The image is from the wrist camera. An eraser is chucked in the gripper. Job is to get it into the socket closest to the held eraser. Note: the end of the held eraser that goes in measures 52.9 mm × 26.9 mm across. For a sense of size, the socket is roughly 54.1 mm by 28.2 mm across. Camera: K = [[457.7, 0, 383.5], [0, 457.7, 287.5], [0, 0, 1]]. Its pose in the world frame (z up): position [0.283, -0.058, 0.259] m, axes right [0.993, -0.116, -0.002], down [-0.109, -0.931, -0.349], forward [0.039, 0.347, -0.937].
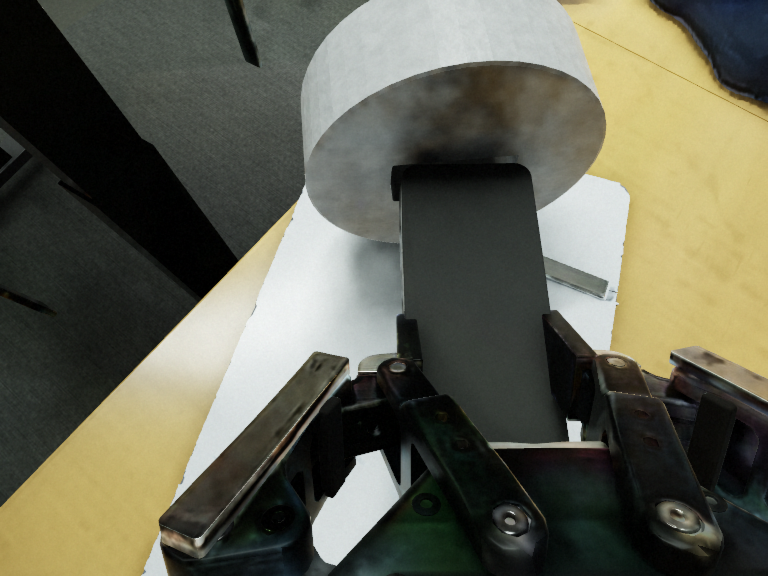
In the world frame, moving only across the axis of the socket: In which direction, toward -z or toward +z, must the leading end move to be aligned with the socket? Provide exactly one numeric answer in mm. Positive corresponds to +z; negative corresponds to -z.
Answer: -6.2
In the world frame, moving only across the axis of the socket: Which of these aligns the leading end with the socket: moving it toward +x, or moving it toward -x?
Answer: -x
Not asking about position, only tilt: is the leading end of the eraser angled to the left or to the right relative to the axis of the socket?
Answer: right
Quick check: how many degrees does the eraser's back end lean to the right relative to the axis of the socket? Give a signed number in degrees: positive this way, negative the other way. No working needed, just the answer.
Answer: -5
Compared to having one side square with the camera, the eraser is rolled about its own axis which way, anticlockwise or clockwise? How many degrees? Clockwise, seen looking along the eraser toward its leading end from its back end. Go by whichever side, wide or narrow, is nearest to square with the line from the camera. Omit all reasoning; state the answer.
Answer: clockwise, 11°
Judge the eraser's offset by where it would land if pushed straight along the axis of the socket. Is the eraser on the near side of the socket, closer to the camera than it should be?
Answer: Yes
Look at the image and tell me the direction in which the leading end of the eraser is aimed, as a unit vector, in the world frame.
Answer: [0.10, 0.99, 0.02]
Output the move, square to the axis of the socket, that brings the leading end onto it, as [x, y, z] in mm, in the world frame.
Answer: [-2.3, 0.0, -6.2]
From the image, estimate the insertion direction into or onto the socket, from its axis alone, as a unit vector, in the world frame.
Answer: [0.01, 1.00, 0.00]
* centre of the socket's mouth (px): [451, 179]
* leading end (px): [460, 180]
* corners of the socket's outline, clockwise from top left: [391, 165], [520, 154], [503, 191], [389, 202]
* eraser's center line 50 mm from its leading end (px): [469, 291]
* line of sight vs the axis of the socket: 58°
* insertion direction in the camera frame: [-0.11, -0.93, 0.35]
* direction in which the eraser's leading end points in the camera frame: [-0.01, -0.94, 0.33]
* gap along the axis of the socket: 4.7 mm
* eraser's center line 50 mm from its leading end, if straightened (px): [482, 290]
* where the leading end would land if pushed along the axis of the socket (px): [458, 170]
